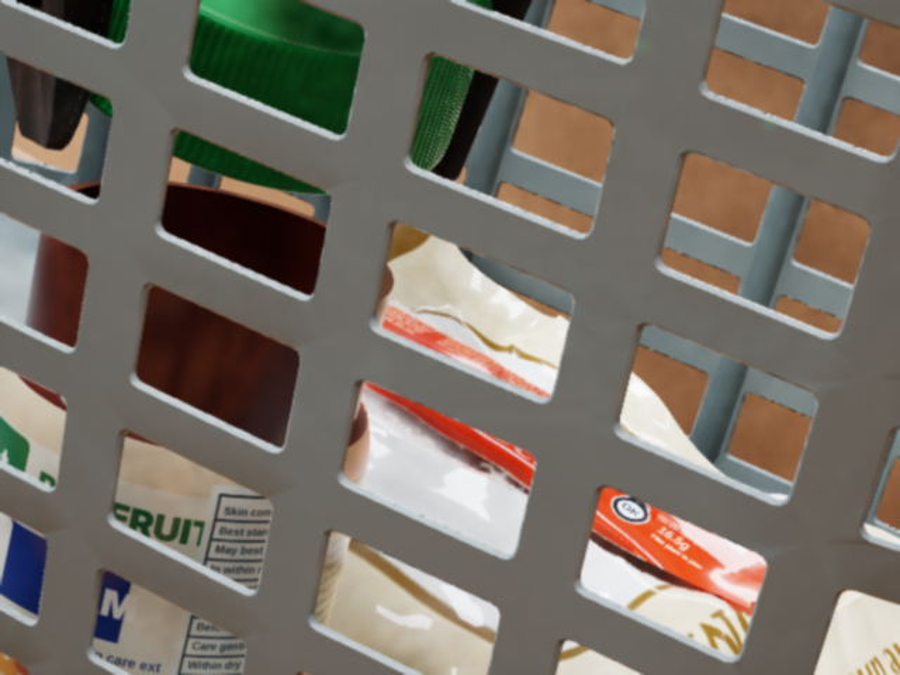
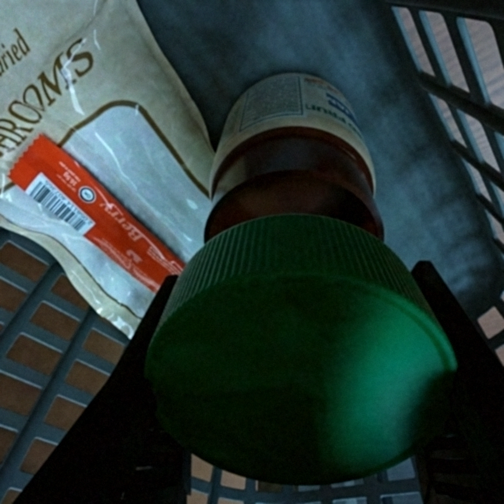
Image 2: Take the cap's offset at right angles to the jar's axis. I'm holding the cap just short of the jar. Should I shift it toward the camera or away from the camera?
I should shift it toward the camera.

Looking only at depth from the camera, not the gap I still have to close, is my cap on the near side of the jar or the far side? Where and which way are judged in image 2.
It's on the far side.

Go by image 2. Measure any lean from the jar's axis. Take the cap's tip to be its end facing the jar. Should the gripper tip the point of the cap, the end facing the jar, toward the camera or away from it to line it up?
Toward the camera

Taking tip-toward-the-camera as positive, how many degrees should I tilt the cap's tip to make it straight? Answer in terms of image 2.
14 degrees

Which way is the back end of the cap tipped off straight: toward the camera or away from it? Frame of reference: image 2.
The back end is tipped toward the camera.

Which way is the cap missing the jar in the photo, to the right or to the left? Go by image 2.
It's missing it to the left.

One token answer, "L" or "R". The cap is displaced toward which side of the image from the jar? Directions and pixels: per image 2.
L

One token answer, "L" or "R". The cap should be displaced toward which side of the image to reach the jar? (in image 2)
R
